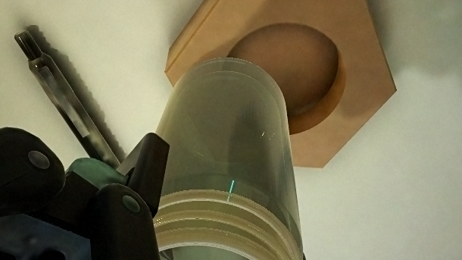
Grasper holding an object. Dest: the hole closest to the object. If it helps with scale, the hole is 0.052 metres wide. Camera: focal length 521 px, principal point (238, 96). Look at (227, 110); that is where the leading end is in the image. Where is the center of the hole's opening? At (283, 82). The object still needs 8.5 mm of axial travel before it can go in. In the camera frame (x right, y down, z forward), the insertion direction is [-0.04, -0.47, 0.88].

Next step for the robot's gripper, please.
Tilt the object's back end 3° to the right and 6° further from the camera, pivoting on its leading end. Shift the object 24.1 mm to the right and 4.8 mm nearer to the camera. Then guide it straight in.
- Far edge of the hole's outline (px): (289, 135)
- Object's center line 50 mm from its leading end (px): (219, 176)
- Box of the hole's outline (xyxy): [220, 22, 346, 135]
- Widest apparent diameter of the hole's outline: 127 px
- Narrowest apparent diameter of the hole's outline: 112 px
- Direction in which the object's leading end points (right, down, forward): [0.03, -0.39, 0.92]
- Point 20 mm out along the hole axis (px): (289, 106)
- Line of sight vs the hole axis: 28°
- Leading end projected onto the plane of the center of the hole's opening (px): (227, 100)
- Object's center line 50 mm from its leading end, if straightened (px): (230, 188)
